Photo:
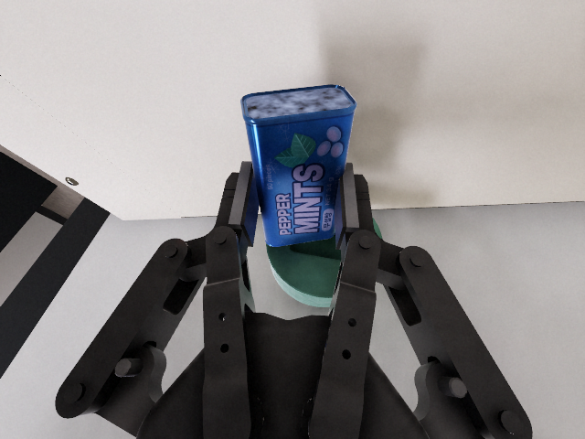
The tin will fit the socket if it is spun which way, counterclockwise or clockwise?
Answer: clockwise

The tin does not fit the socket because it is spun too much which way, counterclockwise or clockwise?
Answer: counterclockwise

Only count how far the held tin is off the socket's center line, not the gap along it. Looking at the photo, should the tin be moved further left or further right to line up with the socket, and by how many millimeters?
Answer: Further right, 16.8 mm

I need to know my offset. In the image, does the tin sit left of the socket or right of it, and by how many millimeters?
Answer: Left of it, 16.8 mm

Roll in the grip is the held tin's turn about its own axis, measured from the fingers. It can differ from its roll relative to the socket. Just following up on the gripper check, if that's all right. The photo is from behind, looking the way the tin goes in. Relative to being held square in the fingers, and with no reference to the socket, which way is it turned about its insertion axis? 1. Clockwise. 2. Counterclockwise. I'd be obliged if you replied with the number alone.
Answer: 2

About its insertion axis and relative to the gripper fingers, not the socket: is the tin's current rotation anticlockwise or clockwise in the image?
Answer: anticlockwise

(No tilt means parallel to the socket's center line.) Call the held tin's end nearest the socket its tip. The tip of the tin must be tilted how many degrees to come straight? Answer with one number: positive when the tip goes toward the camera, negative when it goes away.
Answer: -10°
